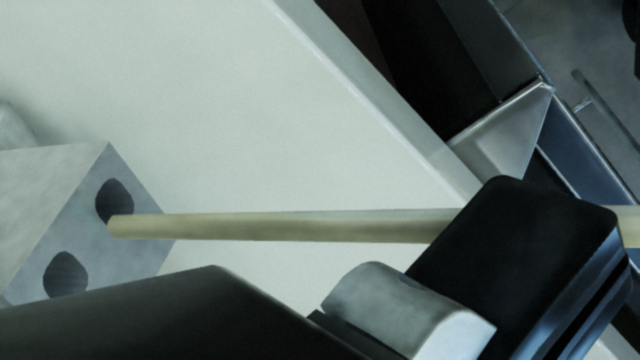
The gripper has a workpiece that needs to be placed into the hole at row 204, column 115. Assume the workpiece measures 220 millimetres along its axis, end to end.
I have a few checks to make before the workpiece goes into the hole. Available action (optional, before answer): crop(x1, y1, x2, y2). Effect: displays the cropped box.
crop(0, 150, 190, 340)
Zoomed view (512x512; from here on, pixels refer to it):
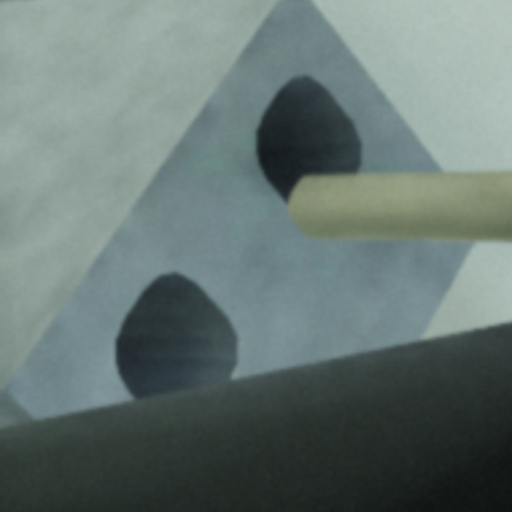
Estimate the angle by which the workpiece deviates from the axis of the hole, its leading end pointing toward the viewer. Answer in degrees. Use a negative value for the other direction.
0
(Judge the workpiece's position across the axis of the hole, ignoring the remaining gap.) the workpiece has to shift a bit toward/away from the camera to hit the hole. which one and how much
away, 6.3 mm
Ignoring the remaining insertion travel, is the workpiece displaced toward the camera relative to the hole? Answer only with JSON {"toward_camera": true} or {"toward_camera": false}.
{"toward_camera": true}
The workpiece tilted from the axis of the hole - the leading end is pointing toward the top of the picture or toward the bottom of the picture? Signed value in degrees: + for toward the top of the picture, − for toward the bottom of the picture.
1
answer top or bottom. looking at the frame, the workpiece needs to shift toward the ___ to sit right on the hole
top
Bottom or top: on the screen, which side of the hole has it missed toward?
bottom
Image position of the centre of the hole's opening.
[310, 147]
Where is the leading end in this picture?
[312, 207]
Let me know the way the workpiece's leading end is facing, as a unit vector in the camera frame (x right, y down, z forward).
[-0.87, 0.03, 0.49]
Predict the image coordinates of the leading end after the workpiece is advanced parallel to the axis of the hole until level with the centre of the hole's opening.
[253, 208]
